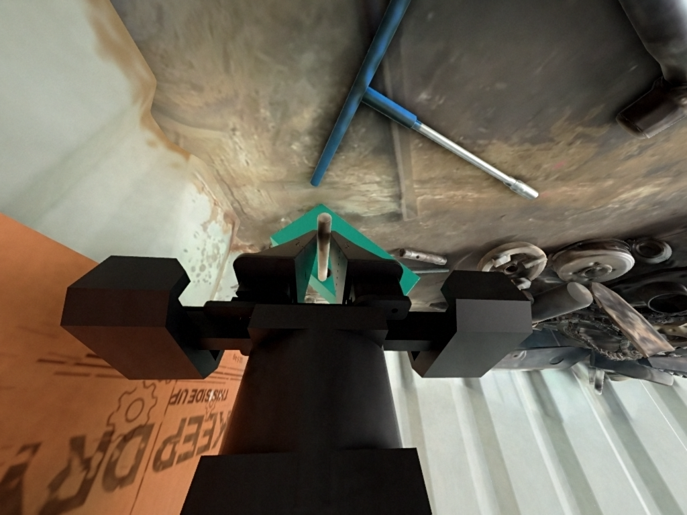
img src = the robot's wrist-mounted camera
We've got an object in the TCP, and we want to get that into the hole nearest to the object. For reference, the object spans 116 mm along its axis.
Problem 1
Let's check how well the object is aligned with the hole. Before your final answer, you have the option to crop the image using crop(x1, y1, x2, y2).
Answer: crop(270, 230, 370, 330)
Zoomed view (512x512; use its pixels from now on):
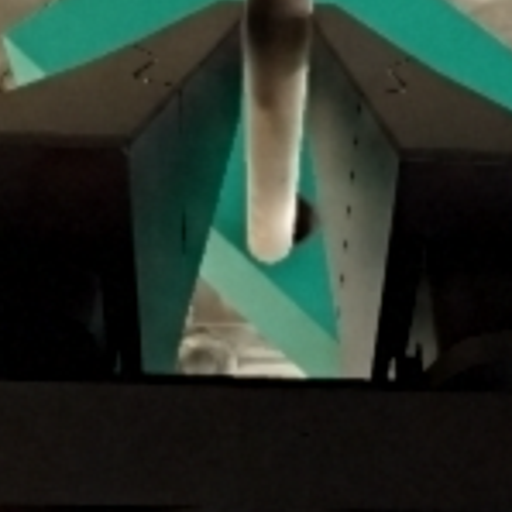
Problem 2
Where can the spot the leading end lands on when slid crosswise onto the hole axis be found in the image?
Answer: [287, 208]
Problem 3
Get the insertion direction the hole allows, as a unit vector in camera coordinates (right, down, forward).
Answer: [-0.10, 0.54, 0.84]
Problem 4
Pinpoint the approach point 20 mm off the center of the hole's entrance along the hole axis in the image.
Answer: [289, 177]
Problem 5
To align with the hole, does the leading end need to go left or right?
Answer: right
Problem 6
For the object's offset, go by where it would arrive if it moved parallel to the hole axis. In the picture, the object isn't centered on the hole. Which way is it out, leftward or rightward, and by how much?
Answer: Leftward, 3.7 mm
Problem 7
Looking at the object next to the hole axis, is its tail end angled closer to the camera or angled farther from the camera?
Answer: closer
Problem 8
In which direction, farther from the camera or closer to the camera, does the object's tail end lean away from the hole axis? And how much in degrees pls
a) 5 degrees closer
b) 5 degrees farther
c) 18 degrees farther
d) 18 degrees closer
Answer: a
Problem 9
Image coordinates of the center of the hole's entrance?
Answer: [286, 219]
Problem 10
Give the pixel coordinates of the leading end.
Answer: [269, 244]
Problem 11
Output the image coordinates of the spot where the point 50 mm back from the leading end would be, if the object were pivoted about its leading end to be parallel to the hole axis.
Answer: [274, 127]
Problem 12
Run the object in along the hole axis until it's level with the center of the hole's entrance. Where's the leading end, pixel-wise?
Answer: [269, 255]
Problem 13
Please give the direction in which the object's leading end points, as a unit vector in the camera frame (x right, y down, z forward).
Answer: [-0.10, 0.46, 0.88]
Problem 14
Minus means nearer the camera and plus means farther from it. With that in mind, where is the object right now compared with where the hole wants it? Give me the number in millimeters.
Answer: -9.9 mm
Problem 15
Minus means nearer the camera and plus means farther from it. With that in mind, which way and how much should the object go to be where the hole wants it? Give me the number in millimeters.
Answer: +9.9 mm
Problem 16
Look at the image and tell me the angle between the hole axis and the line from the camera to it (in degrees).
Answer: 28 degrees
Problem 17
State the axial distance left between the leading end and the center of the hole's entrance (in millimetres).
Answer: 5.6 mm
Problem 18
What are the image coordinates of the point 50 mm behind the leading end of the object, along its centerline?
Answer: [273, 147]
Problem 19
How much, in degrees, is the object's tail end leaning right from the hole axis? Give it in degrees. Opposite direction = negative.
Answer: 0
